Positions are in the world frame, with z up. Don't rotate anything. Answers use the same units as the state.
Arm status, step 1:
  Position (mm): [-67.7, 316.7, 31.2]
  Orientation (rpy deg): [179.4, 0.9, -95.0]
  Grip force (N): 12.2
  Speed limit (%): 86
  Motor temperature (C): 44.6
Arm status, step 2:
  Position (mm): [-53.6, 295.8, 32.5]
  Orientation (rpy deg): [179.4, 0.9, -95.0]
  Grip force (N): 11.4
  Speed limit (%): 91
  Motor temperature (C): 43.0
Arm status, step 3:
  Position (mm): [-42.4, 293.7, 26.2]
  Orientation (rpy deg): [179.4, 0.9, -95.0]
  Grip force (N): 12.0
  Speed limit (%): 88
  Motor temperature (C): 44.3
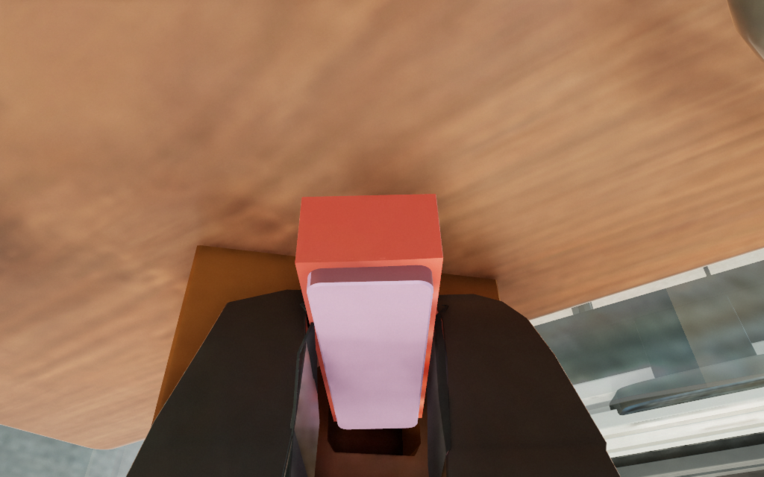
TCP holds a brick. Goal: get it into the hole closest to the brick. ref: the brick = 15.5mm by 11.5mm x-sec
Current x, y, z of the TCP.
[-42.4, 293.7, 26.2]
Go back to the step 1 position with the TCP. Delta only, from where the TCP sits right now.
[-25.3, 23.0, 5.0]
